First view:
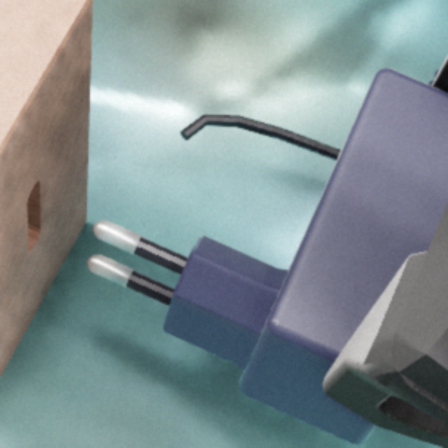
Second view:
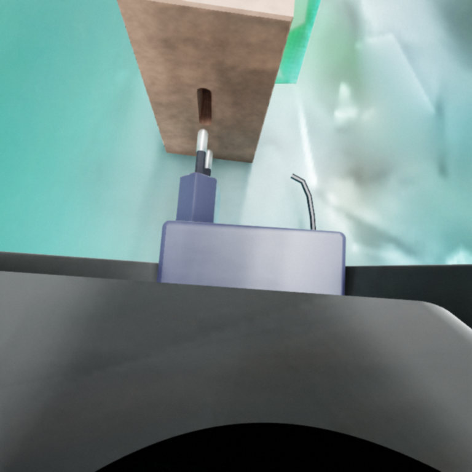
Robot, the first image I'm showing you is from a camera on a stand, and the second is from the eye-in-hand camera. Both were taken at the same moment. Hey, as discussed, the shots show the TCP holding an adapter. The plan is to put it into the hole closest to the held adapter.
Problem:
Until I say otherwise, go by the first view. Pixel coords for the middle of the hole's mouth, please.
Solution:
(34,217)
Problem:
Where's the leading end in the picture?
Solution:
(91,243)
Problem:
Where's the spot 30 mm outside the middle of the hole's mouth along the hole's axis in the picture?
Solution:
(175,279)
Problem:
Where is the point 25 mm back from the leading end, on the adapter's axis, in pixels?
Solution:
(209,295)
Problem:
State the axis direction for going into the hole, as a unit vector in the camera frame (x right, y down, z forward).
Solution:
[-0.91, -0.39, 0.16]
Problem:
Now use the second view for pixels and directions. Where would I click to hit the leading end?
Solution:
(206,140)
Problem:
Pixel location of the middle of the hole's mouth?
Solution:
(204,108)
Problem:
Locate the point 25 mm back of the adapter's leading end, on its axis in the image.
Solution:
(201,200)
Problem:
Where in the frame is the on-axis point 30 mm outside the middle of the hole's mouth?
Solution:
(195,178)
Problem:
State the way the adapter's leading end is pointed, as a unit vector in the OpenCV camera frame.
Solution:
[0.07, -0.99, 0.12]
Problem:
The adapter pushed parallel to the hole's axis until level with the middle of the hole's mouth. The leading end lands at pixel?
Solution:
(209,115)
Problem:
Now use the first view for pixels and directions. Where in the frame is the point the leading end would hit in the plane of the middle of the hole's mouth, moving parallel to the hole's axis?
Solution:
(38,220)
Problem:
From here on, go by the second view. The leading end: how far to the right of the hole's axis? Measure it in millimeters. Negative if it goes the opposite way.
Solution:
+2.2
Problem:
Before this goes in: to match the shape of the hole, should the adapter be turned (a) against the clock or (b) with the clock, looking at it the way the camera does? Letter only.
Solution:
b
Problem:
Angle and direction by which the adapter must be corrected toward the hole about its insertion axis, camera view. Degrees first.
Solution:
4.6° clockwise
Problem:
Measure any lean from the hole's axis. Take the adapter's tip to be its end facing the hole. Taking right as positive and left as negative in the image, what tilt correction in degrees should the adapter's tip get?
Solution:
2.4°
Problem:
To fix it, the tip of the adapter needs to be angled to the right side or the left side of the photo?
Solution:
It needs to be angled to the right side.
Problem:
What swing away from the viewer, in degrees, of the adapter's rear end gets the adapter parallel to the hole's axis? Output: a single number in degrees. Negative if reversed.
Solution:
-4.9
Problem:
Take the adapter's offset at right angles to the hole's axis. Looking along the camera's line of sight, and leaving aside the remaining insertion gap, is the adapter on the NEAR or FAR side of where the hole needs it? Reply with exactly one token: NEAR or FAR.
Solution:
FAR
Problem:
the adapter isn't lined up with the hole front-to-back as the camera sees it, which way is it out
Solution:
back, away from the camera
